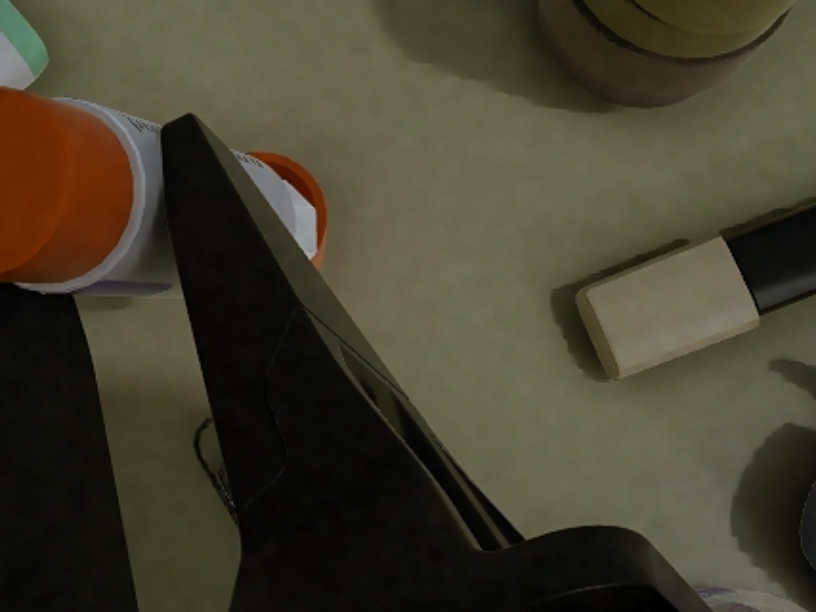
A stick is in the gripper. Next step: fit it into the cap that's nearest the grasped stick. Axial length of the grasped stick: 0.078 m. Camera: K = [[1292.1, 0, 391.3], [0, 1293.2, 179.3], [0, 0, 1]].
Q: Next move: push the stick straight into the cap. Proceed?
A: Not yet. Tilt the stick's back end 18 deg to the right and 10 deg toward the top of the picture, pivoting on its leading end. Shift the stick 1.5 mm to the left and 4.1 mm toward the top of the picture. Then guide it straight in.
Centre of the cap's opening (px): (258, 216)
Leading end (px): (266, 233)
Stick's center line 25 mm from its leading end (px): (202, 221)
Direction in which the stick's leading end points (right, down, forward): [0.25, 0.10, 0.96]
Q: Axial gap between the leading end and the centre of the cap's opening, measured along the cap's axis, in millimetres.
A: Hard to tell when looking along the axis: probably 0 to 15 mm. A side view would help.
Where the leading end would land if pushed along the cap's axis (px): (267, 242)
